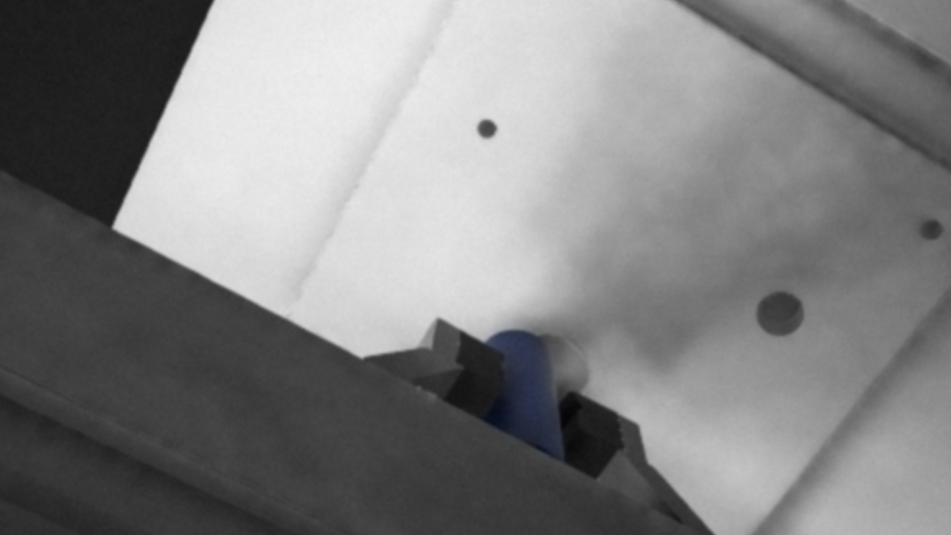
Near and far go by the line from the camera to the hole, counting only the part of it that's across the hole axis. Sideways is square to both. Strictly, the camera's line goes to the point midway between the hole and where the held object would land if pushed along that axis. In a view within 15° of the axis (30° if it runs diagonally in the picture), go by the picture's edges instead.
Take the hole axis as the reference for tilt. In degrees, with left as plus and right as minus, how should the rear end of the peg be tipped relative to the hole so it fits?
+13°
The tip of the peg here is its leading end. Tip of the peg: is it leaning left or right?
Left.
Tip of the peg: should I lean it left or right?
Right.
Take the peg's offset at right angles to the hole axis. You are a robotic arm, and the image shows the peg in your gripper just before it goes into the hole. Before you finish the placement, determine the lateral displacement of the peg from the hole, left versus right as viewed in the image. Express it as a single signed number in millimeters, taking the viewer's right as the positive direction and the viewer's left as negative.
-7.4 mm
